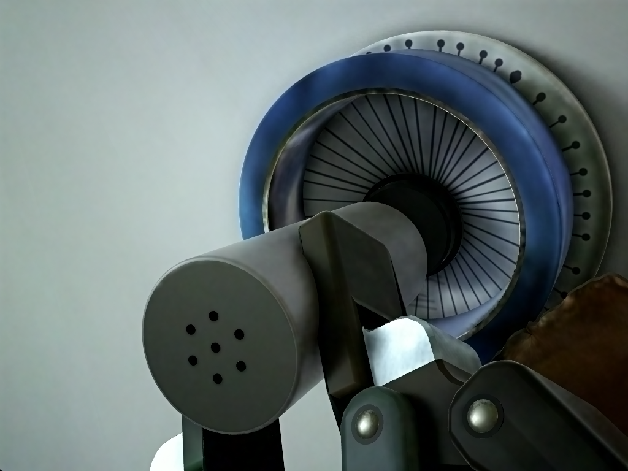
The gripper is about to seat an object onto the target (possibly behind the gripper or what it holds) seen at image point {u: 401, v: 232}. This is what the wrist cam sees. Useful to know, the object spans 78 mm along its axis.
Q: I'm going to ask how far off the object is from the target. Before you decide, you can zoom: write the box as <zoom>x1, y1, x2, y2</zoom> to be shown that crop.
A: <zoom>90, 81, 480, 471</zoom>
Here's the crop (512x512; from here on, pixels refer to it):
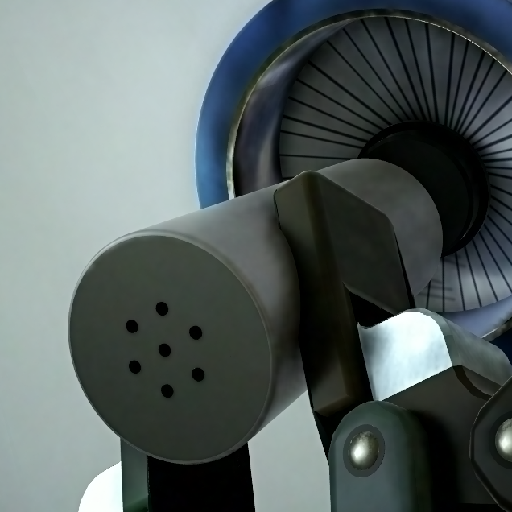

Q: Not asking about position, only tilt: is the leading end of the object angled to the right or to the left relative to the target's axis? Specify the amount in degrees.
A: 2° left

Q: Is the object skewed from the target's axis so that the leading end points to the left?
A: Yes

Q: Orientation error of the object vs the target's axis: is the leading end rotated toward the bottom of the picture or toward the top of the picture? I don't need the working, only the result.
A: Down

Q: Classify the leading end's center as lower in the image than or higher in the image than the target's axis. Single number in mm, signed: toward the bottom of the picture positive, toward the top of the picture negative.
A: 0.5

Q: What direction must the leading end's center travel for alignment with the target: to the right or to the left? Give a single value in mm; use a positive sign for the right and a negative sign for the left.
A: 0.0
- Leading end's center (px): (367, 234)
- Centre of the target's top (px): (408, 199)
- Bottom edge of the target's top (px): (406, 260)
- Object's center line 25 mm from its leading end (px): (321, 260)
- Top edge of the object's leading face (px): (372, 158)
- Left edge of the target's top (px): (348, 190)
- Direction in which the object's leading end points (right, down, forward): [0.41, -0.16, 0.90]
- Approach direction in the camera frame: [0.44, -0.27, 0.86]
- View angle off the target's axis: 25°
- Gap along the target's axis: 25.3 mm
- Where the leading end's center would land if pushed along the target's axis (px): (408, 201)
